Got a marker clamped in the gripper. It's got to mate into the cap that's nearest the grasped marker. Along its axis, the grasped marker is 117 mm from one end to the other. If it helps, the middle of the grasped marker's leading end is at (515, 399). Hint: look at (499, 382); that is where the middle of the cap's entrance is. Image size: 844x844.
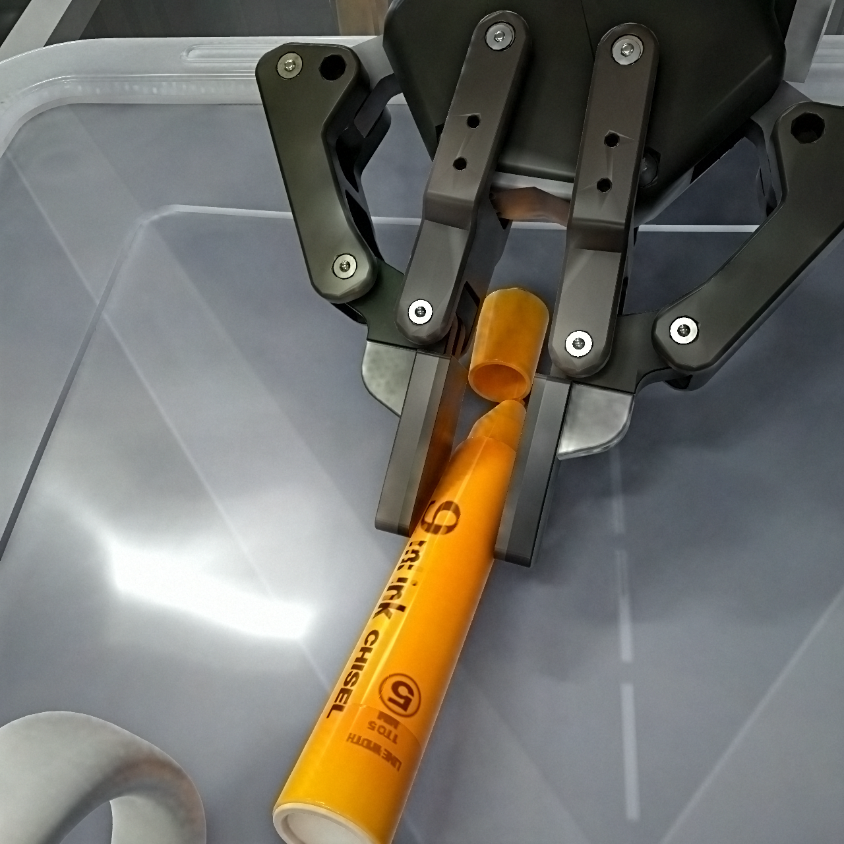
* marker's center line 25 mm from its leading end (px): (488, 463)
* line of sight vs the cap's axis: 50°
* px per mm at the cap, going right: 4.0
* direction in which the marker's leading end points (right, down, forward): [0.33, -0.59, 0.73]
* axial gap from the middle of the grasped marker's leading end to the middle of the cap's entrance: 4.2 mm
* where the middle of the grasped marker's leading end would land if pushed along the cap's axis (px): (518, 387)
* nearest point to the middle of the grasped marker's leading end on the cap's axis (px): (496, 395)
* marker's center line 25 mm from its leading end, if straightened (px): (499, 481)

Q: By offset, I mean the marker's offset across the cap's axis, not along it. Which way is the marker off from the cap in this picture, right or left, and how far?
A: Right, 4.8 mm

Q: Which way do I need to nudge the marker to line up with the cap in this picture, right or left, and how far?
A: Left, 4.8 mm

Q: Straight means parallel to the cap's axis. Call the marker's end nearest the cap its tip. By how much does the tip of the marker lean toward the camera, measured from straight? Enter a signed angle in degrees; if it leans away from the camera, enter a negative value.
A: -12°

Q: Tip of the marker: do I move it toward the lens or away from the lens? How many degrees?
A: Toward the lens, 12°

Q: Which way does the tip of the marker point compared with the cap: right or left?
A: Right

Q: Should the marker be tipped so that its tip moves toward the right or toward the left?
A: Its tip should move toward the left.
